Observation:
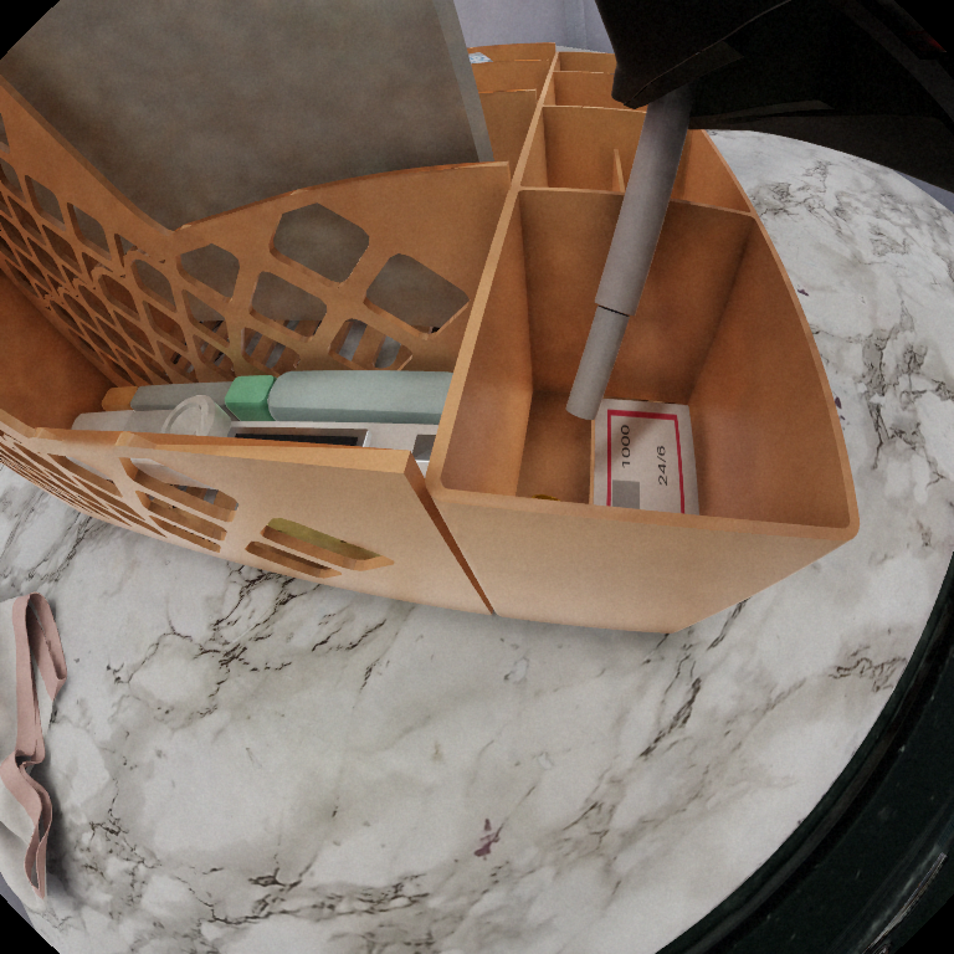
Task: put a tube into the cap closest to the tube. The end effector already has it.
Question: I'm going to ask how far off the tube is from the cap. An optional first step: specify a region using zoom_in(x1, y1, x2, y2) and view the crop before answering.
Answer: zoom_in(420, 280, 700, 560)
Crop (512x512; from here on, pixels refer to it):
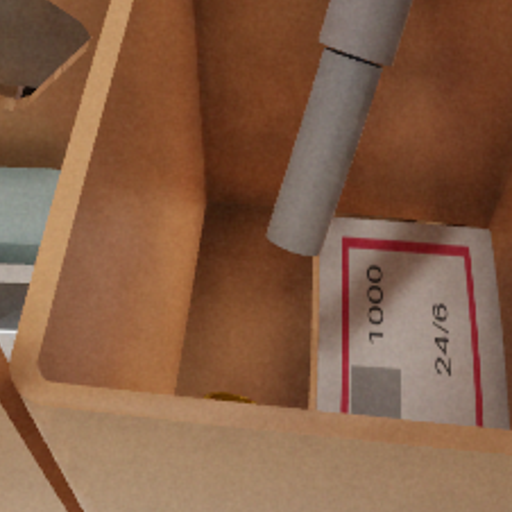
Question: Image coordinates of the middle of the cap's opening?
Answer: x=236, y=406
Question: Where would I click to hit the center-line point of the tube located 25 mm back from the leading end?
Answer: x=353, y=60
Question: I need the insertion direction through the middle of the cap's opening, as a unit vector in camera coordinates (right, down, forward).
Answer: [-0.23, 0.91, 0.35]
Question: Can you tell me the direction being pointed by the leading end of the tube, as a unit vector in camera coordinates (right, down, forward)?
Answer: [-0.22, 0.84, 0.49]
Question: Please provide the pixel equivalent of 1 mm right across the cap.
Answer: 6.9
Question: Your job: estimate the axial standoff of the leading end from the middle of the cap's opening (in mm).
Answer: 25.4 mm
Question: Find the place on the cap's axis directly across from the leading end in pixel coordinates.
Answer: x=288, y=237
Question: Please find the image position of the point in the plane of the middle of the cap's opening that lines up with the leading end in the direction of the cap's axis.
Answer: x=239, y=416
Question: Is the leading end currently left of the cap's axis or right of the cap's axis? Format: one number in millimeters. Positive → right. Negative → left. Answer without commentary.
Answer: 0.9
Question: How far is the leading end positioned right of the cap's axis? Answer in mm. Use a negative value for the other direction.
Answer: 0.9
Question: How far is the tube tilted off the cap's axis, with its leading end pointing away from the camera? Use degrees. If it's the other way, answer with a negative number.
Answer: 9
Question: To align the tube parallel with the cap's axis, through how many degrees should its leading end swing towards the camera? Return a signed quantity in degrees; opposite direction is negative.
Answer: 9
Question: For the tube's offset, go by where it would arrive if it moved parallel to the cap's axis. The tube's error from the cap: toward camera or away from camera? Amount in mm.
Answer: Toward camera, 3.2 mm.
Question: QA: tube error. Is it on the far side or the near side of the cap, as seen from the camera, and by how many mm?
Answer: Near side, 3.2 mm
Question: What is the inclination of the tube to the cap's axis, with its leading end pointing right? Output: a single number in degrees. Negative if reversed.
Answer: -2
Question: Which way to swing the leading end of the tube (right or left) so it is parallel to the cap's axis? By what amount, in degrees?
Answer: right, 2°
